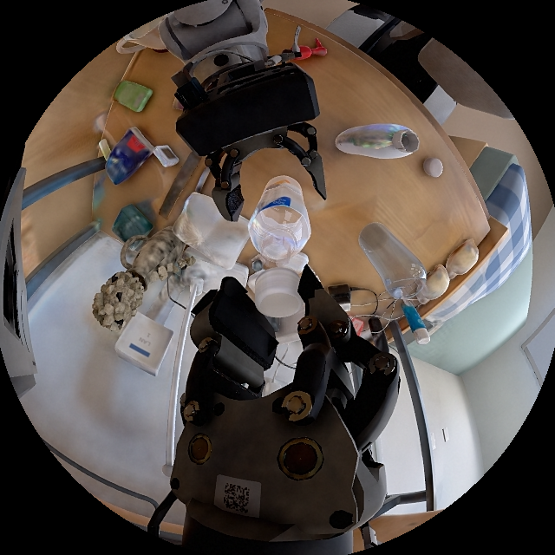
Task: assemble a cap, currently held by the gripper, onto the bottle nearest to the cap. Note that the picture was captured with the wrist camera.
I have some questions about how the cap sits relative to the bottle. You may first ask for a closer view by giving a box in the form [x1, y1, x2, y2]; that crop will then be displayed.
[210, 220, 310, 320]
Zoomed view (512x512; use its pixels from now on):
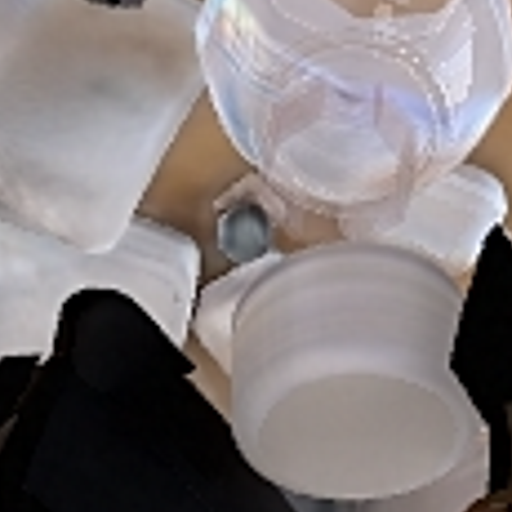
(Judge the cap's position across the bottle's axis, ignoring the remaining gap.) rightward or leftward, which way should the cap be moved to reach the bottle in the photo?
leftward
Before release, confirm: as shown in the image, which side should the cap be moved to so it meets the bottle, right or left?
Left
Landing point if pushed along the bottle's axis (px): (360, 198)
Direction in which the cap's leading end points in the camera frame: [-0.05, -0.71, 0.70]
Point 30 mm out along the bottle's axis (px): (321, 308)
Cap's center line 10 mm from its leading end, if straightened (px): (346, 380)
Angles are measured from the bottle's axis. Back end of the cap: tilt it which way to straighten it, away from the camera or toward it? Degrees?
Toward the camera, 8°
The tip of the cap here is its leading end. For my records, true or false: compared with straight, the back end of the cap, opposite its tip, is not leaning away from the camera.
False
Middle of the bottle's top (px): (335, 183)
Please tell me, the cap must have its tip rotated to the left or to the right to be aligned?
To the right.
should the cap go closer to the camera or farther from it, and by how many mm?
closer to the camera, 2.1 mm
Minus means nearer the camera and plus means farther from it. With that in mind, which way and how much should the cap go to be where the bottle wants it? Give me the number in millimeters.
-2.1 mm
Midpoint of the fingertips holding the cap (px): (369, 346)
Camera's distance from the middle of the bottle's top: 15.1 cm
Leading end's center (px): (350, 326)
